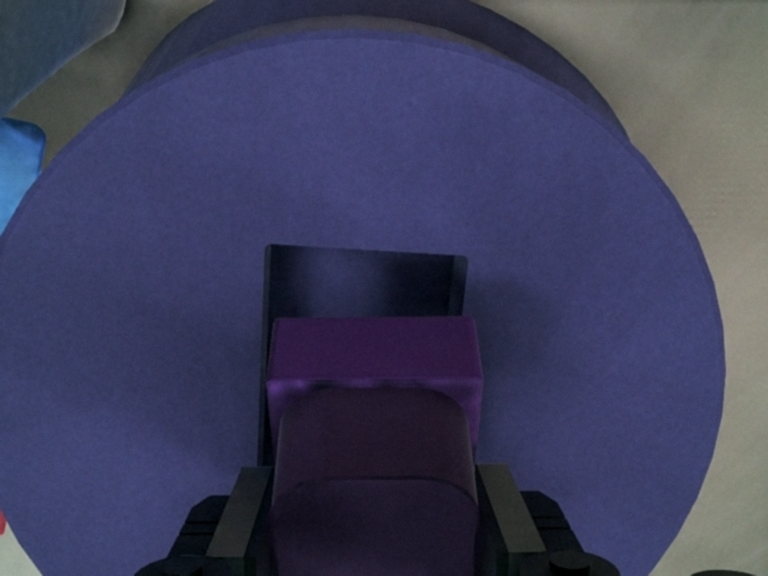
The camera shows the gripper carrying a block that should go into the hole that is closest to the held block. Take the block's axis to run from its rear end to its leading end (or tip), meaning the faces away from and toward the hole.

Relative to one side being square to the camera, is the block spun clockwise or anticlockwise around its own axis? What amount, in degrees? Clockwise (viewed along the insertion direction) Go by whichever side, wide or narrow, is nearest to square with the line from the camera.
0°

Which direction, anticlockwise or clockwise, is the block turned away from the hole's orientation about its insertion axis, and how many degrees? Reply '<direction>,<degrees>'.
anticlockwise,5

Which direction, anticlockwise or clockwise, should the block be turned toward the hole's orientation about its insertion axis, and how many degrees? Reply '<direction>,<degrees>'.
clockwise,5

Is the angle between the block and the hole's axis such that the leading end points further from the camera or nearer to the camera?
Nearer

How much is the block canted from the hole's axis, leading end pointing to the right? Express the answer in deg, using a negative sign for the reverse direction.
2

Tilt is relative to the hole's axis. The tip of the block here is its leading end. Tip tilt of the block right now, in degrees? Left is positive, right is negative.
-2°

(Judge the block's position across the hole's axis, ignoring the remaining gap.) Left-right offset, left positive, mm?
-3.4 mm

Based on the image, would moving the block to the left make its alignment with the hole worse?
No

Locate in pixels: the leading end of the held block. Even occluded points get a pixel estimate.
x=374, y=450

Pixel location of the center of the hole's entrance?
x=354, y=418

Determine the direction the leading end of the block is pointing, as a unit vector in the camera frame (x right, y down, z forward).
[-0.01, -0.61, 0.79]

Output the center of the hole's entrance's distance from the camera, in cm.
17.6 cm

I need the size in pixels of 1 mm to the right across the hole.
5.3

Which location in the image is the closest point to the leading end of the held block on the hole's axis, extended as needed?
x=355, y=450

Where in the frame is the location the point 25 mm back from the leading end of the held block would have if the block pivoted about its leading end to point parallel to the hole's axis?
x=379, y=533

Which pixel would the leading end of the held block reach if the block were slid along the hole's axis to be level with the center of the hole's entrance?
x=372, y=419
